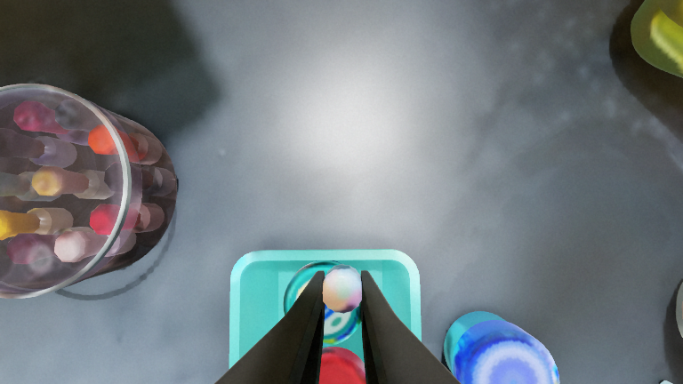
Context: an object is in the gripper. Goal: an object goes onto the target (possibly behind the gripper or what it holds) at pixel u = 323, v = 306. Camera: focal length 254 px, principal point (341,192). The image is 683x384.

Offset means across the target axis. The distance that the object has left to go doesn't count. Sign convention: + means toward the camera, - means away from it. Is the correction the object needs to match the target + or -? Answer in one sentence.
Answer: The correction is -.
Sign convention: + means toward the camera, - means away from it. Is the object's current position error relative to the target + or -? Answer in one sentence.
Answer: The error is +.
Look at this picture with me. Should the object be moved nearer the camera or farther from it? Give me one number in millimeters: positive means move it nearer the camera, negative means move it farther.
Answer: -10.8 mm
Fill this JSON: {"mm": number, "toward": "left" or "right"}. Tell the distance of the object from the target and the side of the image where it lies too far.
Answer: {"mm": 7.0, "toward": "right"}
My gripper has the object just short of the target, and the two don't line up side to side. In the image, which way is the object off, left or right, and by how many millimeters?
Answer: Right, 7.0 mm
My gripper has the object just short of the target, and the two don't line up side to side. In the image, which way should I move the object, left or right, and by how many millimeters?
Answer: Left, 7.0 mm
